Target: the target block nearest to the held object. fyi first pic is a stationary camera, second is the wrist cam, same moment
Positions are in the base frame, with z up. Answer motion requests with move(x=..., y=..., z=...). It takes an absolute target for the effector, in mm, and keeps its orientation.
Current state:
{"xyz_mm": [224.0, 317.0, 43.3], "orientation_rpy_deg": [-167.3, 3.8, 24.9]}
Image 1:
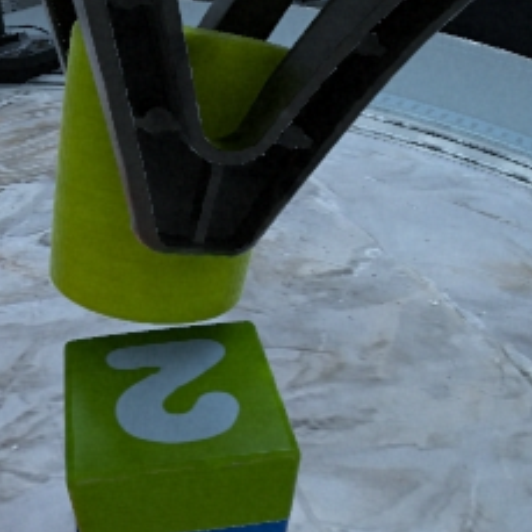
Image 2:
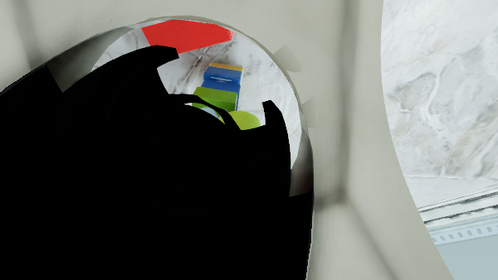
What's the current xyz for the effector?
[224.0, 317.0, 43.3]
